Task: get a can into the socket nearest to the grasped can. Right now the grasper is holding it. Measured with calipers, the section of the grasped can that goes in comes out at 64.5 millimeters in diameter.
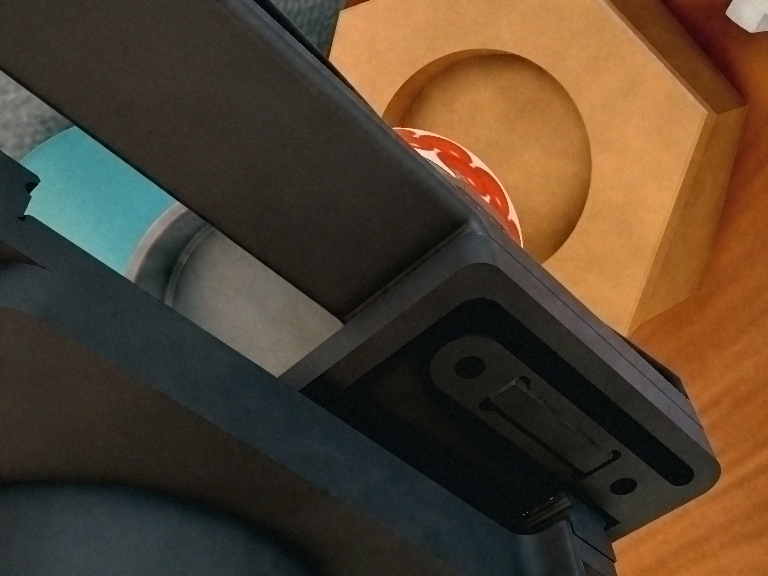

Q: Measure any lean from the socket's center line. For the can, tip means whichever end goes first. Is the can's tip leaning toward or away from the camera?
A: It's leaning away from the camera.
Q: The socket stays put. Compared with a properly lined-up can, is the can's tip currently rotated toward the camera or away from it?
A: The tip is rotated 7.8° away from the camera.
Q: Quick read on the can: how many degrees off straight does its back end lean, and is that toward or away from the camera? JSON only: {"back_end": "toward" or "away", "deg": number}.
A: {"back_end": "toward", "deg": 7.8}
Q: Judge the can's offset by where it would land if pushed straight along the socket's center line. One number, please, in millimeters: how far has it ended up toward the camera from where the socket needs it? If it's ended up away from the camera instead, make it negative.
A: -12.4 mm
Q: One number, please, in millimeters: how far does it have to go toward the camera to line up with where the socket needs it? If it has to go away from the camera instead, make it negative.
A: +12.4 mm
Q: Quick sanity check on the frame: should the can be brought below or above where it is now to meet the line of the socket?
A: Above
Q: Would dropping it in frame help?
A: No
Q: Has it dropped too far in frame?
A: Yes
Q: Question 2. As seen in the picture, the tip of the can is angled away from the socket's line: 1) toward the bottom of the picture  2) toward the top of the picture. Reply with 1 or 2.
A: 2
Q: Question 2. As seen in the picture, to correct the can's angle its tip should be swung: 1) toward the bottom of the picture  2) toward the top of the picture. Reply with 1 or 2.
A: 1
